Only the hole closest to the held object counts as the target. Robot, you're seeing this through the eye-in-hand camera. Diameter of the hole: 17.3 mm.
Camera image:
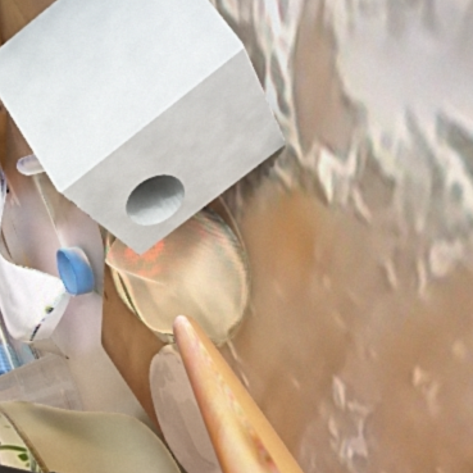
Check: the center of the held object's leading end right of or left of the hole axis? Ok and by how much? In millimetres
Left, 12 mm
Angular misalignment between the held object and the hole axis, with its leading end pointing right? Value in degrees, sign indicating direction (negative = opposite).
5.5
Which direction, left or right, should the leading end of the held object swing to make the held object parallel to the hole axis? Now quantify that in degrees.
Left, 5.5°
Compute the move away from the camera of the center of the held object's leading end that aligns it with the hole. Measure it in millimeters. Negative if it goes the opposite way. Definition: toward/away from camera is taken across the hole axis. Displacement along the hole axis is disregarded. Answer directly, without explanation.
1
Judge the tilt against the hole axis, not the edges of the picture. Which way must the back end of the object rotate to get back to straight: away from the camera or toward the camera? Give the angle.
Toward the camera, 9.3°
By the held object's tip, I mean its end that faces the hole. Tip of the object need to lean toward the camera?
No
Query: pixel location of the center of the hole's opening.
[155, 200]
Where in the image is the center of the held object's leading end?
[179, 317]
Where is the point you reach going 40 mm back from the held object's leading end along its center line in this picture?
[251, 455]
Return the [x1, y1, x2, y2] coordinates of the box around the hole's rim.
[125, 174, 184, 225]
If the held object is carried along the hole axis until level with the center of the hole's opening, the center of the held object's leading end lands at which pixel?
[117, 220]
